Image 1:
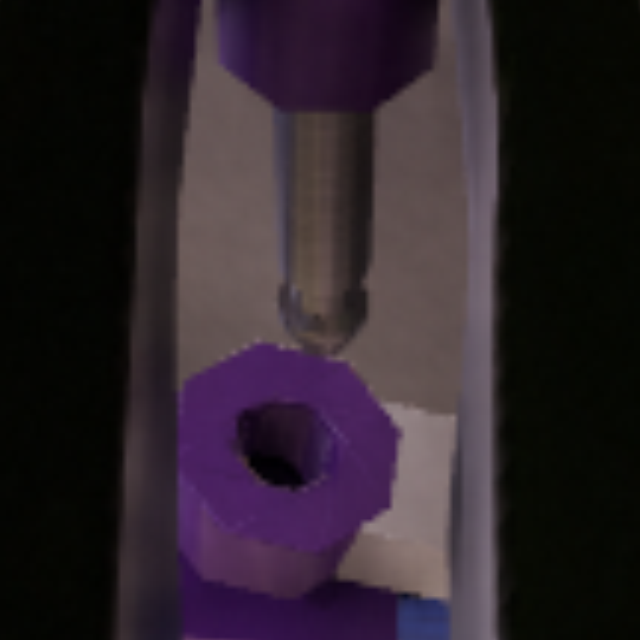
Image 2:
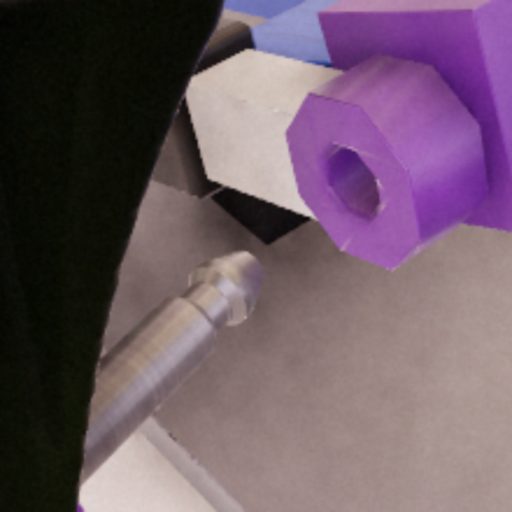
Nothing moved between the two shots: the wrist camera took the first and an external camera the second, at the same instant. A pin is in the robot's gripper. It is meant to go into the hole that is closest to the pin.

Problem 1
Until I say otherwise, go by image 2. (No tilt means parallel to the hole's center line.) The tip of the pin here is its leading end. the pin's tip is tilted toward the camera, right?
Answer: no
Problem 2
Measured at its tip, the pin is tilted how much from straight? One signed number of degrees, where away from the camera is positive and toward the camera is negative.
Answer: +9°
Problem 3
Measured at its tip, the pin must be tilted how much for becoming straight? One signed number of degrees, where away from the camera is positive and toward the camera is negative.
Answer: -9°
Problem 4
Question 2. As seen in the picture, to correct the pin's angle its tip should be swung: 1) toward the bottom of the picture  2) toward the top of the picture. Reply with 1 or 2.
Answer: 1
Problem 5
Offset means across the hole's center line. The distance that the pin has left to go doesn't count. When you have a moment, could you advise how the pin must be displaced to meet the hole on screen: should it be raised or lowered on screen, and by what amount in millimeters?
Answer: Raised, 1.7 mm
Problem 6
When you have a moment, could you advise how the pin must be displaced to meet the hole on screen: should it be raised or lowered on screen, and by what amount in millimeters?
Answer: Raised, 1.7 mm
